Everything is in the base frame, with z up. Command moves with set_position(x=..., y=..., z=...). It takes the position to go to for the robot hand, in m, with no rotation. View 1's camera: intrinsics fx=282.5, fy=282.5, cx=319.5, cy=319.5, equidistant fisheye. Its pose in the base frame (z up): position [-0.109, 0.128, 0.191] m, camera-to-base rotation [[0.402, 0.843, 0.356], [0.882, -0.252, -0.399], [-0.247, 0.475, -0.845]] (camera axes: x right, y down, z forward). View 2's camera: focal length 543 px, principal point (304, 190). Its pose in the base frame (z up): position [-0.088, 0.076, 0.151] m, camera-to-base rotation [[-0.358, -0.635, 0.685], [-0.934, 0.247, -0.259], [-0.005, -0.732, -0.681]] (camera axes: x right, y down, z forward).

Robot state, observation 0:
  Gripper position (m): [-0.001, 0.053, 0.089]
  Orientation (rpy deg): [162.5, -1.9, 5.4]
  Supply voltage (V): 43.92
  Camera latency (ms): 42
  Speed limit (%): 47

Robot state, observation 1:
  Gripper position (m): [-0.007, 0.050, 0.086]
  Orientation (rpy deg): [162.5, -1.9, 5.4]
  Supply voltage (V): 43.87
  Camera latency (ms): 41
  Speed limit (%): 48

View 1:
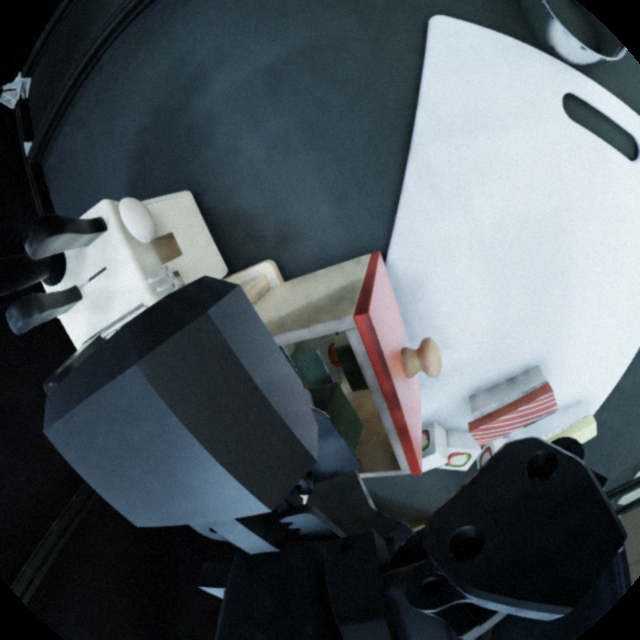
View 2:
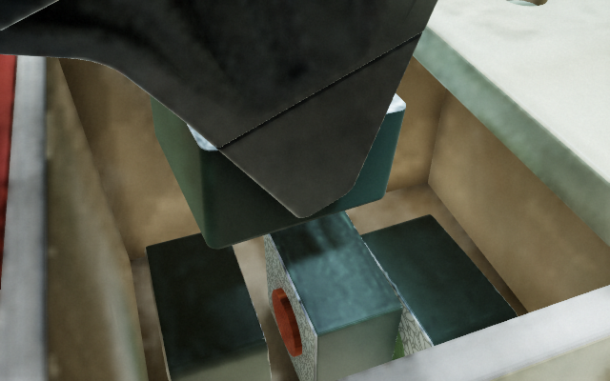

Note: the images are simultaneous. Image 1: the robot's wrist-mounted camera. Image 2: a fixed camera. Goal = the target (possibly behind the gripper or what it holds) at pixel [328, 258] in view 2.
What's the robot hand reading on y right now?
0.050 m

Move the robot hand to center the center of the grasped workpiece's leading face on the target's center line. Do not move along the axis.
set_position(x=-0.014, y=0.038, z=0.086)
